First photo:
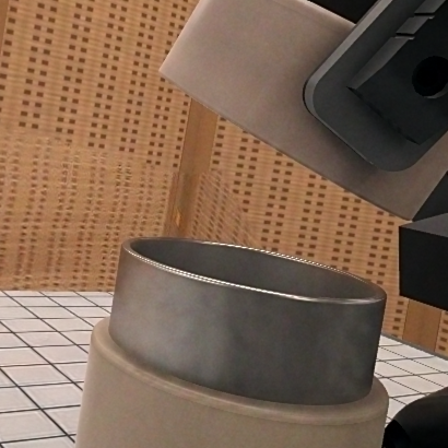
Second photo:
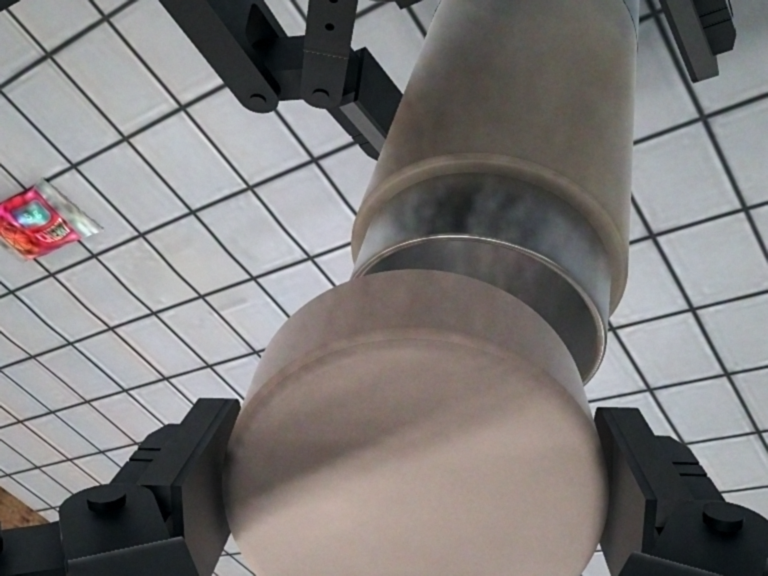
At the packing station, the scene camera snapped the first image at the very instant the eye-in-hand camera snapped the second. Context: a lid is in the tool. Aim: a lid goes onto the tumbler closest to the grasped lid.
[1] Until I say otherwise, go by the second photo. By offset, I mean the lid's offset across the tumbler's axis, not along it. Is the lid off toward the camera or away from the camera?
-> toward the camera
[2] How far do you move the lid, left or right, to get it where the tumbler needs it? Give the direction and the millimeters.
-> 6.7 mm right
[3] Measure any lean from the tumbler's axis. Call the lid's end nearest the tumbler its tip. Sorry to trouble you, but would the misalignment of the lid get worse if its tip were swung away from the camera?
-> Yes
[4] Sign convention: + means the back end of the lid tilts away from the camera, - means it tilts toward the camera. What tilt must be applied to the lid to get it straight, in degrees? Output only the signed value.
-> +23
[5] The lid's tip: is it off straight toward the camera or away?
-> Away, by 23°.
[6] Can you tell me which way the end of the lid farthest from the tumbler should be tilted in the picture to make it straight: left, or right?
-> Left
